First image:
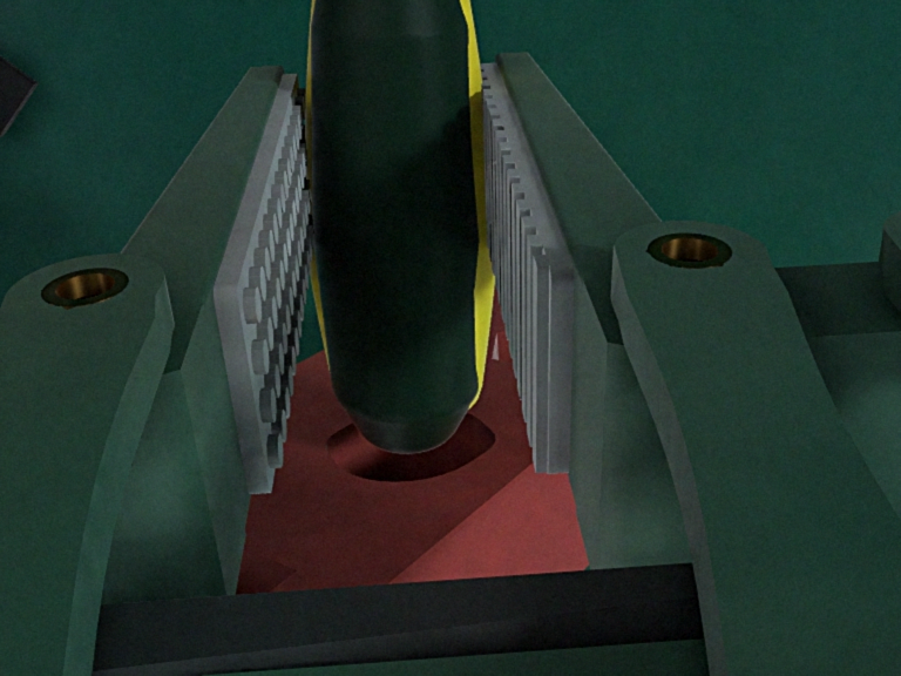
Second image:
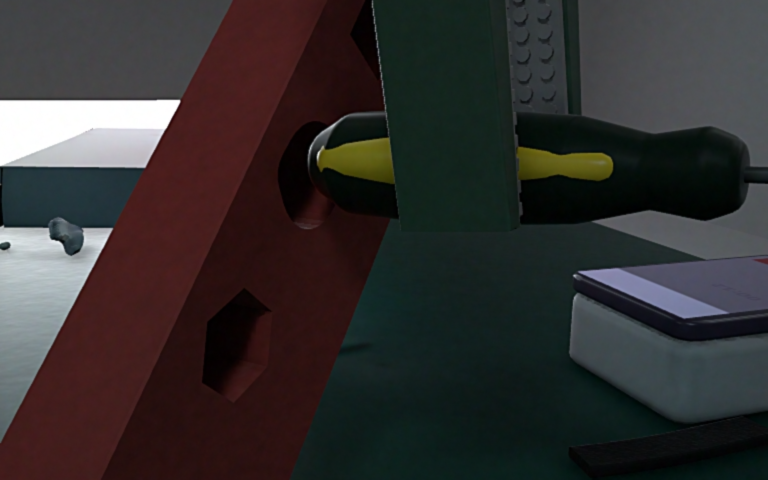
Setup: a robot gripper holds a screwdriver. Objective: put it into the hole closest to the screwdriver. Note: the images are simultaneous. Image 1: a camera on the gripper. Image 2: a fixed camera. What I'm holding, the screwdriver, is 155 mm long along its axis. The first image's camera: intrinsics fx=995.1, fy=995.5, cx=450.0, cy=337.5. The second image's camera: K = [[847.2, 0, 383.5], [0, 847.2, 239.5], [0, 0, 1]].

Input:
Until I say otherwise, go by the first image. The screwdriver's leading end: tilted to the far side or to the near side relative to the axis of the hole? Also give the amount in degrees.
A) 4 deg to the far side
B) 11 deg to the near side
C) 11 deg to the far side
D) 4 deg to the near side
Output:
A
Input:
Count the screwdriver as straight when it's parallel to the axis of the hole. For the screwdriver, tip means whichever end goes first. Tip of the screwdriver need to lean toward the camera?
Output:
Yes
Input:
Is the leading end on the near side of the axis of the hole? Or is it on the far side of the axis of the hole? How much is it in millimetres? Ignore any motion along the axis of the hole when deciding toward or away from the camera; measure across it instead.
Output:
3 mm to the near side
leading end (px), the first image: [409, 437]
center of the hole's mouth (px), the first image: [409, 440]
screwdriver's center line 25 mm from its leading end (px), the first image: [403, 292]
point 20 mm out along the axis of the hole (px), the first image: [397, 326]
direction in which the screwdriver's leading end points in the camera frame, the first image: [0.01, 0.90, 0.44]
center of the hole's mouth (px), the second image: [313, 175]
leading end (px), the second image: [321, 162]
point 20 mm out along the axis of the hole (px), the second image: [386, 183]
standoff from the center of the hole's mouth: 2 mm
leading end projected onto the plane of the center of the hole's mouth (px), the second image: [313, 161]
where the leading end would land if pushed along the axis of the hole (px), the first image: [410, 450]
